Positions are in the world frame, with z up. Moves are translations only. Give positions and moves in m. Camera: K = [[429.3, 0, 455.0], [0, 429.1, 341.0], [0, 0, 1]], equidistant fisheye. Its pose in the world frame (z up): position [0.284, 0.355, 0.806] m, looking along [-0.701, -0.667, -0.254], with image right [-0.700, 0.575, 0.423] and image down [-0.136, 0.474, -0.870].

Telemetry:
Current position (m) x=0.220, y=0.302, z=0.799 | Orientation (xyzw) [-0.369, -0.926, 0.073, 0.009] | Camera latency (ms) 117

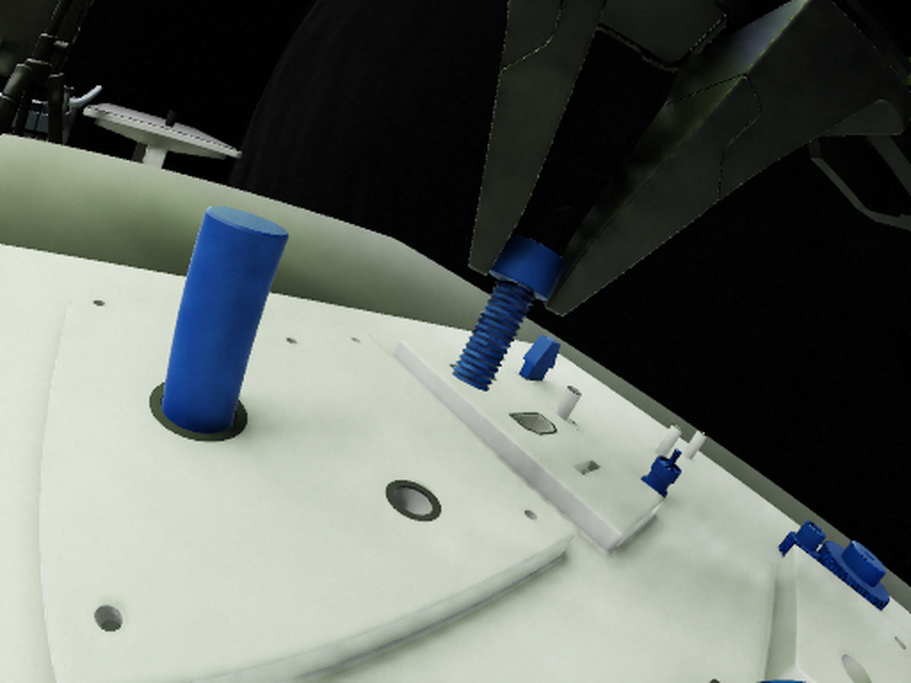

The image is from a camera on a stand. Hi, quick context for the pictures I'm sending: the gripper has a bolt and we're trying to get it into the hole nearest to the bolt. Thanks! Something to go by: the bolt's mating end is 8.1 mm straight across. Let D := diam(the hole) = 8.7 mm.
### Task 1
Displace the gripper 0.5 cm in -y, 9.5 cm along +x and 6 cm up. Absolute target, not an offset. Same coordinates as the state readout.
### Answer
x=0.315, y=0.297, z=0.859

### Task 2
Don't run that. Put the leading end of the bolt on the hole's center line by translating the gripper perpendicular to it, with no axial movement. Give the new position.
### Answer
x=0.222, y=0.305, z=0.799
